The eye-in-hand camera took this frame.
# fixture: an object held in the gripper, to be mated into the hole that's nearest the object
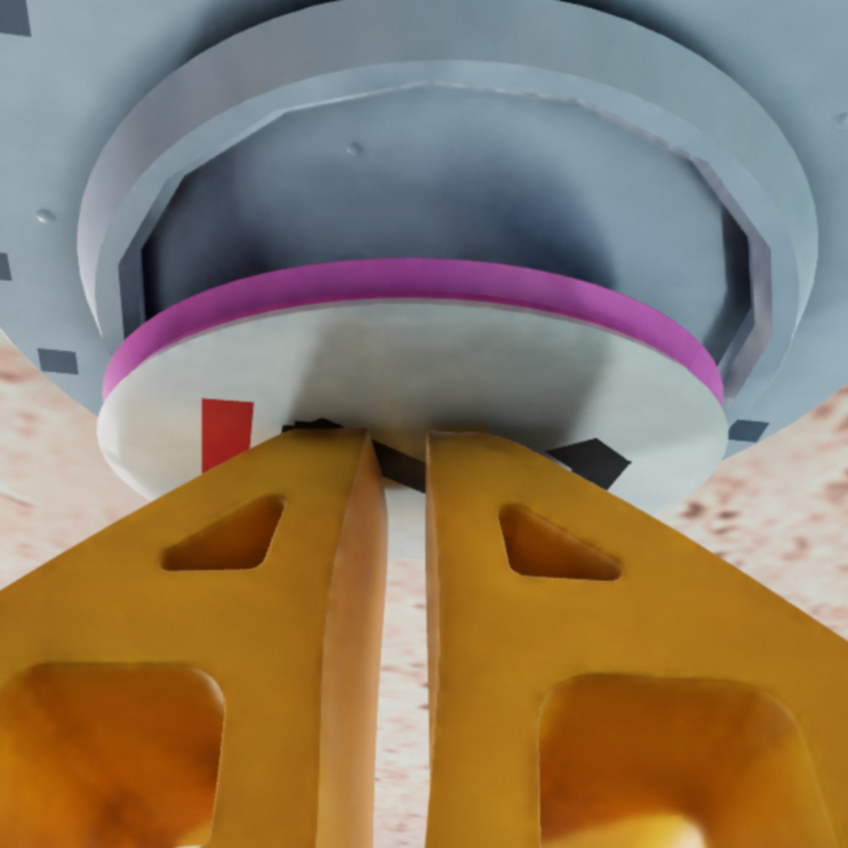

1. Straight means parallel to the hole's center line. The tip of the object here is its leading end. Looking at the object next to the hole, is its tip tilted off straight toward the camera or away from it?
Its tip is tilted off toward the camera.

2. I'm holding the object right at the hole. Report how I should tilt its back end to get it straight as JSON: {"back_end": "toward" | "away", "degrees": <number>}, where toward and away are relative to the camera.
{"back_end": "toward", "degrees": 11}

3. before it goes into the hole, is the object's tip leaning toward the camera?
yes

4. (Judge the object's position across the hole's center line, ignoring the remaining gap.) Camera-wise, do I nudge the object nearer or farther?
nearer

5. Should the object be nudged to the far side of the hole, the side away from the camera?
No

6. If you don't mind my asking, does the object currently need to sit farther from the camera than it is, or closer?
closer

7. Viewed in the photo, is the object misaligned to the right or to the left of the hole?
Left

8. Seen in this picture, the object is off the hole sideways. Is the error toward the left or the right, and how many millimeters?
Toward the left, 2.0 mm

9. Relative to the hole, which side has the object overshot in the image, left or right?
Left
